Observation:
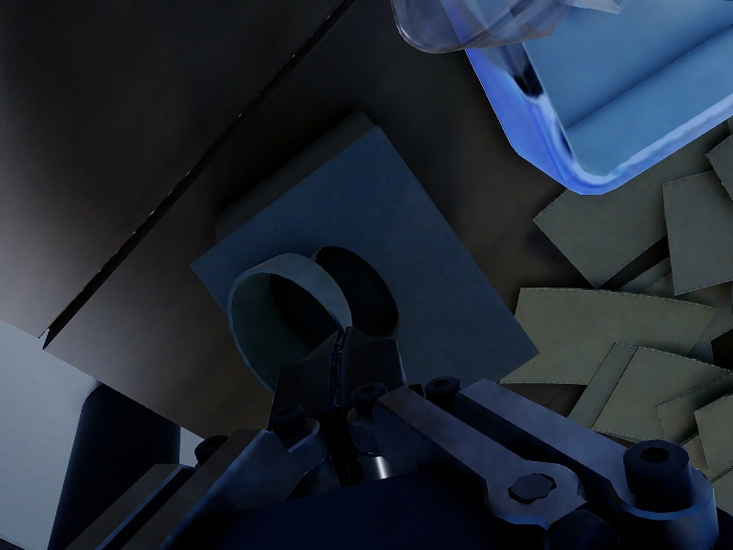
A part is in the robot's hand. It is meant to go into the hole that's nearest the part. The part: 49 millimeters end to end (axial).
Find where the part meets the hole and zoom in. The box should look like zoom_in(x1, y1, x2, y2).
zoom_in(160, 160, 430, 430)
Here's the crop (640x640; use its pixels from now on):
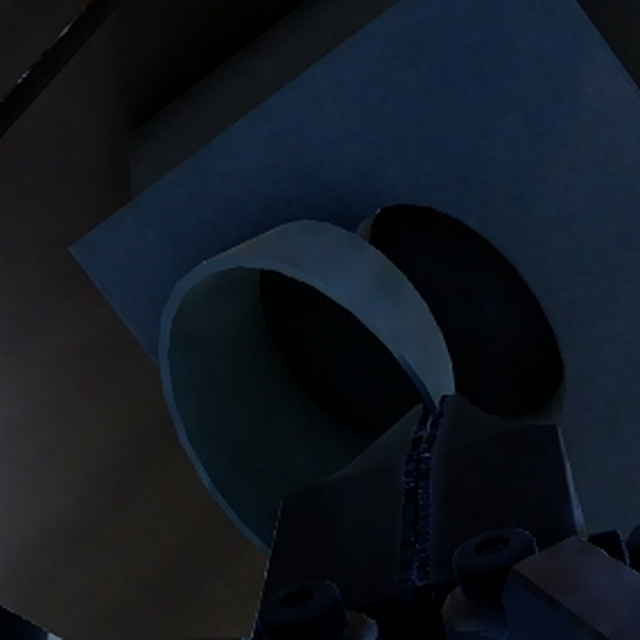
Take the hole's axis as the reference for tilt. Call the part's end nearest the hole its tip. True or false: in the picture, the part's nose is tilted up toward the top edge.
True
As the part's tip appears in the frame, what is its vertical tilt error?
Tip tilted up
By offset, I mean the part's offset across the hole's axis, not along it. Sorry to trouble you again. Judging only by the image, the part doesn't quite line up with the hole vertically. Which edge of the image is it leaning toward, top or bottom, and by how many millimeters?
Top, 1.7 mm
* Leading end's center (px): [356, 334]
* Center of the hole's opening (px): [455, 335]
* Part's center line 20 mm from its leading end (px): [340, 372]
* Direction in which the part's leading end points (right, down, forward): [0.02, -0.20, 0.98]
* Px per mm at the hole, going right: 7.0
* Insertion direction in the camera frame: [0.04, -0.14, 0.99]
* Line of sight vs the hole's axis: 11 deg
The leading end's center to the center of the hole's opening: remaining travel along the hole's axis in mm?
Unclear from nearly end-on: about 0 to 22 mm. A look from the side would help.
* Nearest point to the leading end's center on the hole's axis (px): [451, 347]
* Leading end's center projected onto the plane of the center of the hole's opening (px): [363, 323]
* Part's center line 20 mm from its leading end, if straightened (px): [336, 363]
